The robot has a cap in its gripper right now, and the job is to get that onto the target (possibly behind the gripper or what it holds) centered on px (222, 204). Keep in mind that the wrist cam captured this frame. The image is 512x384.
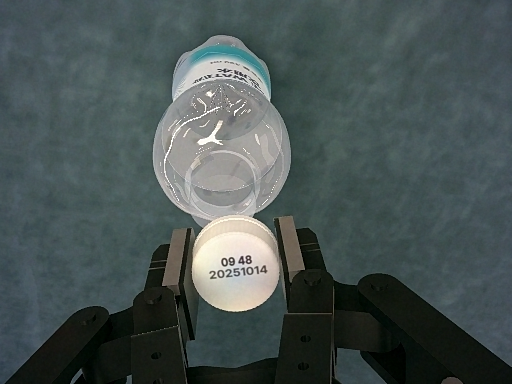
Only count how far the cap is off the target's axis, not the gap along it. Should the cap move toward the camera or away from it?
toward
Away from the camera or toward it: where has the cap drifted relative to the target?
Away from it
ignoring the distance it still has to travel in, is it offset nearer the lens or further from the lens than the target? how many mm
further from the lens, 11 mm
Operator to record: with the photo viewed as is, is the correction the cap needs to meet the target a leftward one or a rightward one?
Leftward
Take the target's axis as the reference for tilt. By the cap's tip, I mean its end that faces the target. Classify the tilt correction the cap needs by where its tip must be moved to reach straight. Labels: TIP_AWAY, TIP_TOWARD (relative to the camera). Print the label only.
TIP_TOWARD
